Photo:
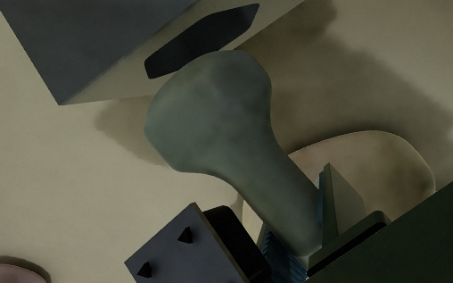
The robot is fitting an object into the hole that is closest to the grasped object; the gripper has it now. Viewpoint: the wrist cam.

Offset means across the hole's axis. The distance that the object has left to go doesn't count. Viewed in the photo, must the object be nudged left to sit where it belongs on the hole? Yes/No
No

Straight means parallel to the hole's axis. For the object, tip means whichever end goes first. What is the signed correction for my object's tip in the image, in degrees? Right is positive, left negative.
11°

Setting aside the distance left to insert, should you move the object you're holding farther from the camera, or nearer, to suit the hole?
Farther

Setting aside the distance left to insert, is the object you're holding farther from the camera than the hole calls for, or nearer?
Nearer
